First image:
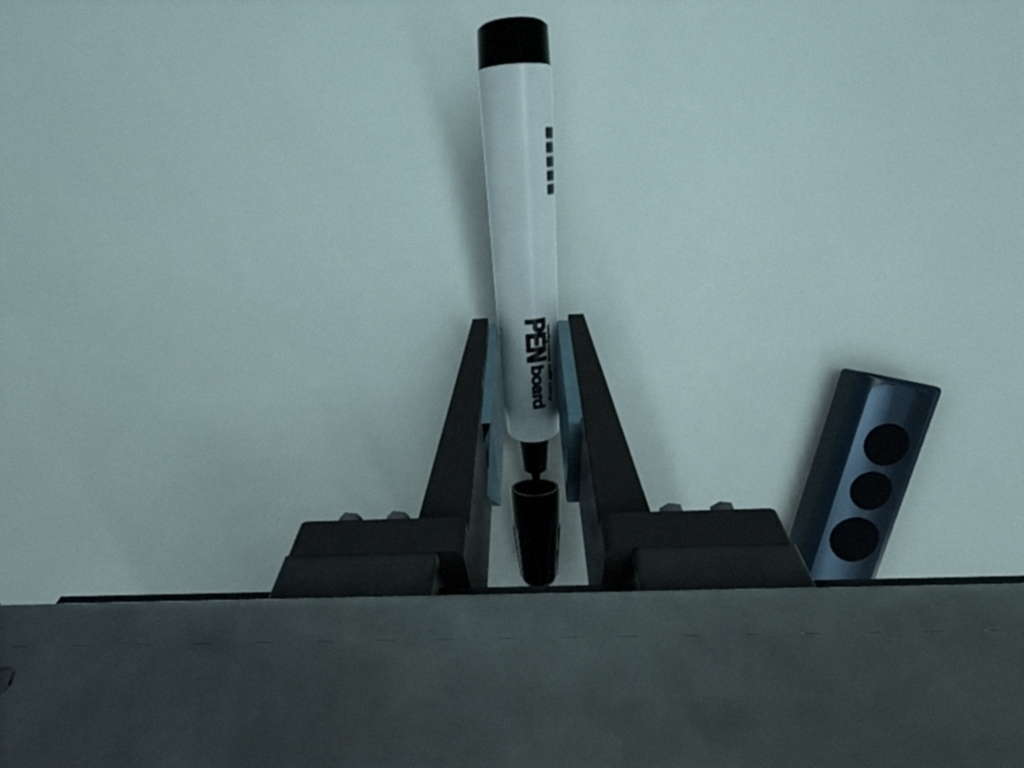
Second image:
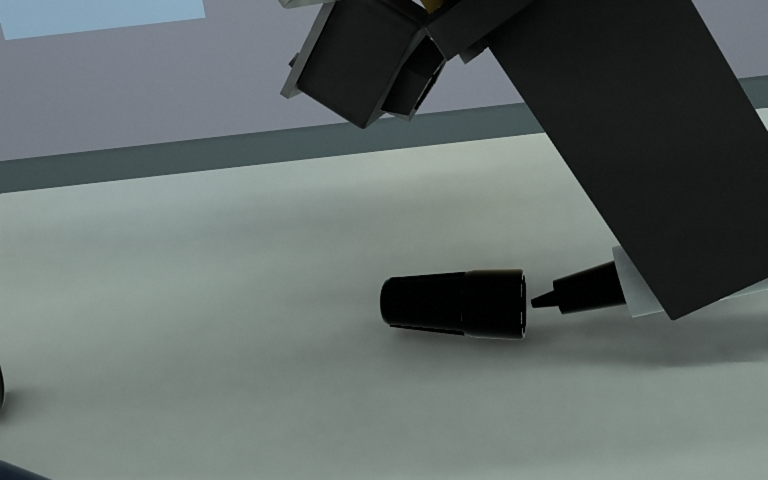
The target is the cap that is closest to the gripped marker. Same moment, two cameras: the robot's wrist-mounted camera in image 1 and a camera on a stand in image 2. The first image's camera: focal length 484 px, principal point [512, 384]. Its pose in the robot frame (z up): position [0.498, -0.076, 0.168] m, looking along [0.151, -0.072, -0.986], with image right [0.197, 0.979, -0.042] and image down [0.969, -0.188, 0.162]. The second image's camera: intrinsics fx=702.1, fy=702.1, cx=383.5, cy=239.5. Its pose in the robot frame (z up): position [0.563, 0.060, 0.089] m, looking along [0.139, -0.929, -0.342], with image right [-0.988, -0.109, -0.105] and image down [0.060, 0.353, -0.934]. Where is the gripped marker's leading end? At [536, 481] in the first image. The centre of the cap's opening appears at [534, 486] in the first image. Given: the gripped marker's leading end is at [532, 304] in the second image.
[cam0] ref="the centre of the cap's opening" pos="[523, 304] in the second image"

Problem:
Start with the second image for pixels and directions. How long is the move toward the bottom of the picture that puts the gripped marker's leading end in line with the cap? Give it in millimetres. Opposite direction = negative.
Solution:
0.1

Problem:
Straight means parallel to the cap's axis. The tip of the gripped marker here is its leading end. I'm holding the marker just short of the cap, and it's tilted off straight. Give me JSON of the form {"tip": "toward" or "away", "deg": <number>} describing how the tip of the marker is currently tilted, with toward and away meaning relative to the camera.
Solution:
{"tip": "away", "deg": 7}

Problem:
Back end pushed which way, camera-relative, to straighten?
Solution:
Away from the camera.

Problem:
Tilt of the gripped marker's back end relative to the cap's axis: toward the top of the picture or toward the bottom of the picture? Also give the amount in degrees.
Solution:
15° up
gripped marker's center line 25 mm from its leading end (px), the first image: [532, 414]
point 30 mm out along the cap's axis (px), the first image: [530, 396]
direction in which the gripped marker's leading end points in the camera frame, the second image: [-0.89, 0.27, 0.36]
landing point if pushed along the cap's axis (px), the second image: [523, 303]
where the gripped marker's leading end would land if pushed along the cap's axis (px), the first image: [536, 487]

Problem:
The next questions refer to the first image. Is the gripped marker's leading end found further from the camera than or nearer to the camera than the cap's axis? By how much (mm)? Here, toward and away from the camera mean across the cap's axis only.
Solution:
0.3 mm nearer

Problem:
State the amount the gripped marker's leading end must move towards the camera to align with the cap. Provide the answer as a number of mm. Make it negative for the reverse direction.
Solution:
-0.3
